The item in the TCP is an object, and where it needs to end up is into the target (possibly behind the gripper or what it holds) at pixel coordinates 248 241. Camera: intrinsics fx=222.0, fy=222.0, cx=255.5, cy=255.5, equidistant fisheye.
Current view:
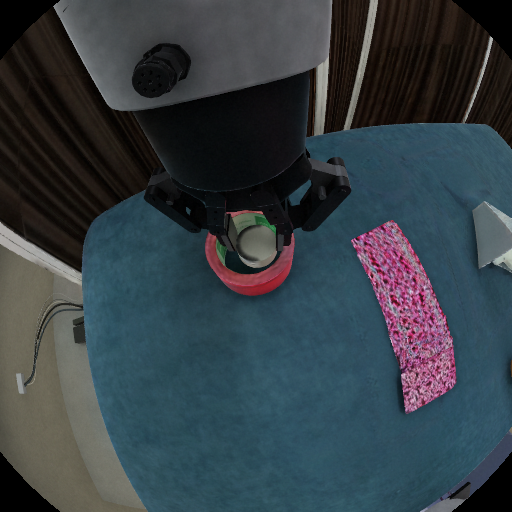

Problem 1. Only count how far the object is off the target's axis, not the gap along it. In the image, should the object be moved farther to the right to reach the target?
No
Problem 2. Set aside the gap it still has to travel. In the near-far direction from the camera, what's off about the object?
It's too near the camera.
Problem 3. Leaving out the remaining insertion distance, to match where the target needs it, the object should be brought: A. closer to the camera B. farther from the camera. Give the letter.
B
